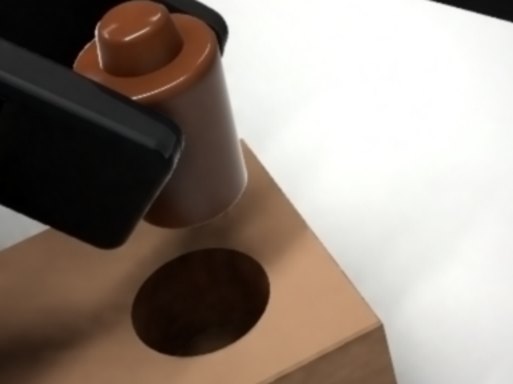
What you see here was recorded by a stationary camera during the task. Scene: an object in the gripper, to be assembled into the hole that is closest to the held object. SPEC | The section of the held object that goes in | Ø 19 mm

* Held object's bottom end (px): (190, 189)
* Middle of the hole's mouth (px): (200, 300)
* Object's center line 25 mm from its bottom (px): (140, 48)
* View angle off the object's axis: 51.1°
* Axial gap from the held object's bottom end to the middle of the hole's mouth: 15.8 mm
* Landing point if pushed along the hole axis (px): (216, 263)
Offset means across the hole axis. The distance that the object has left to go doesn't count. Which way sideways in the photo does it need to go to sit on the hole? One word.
left
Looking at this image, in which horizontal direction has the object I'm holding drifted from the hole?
To the right.
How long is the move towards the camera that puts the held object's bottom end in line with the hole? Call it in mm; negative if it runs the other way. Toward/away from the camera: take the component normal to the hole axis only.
+6.0
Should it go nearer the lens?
Yes
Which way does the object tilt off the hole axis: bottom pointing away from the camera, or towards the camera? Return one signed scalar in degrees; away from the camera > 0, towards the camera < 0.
-1.4
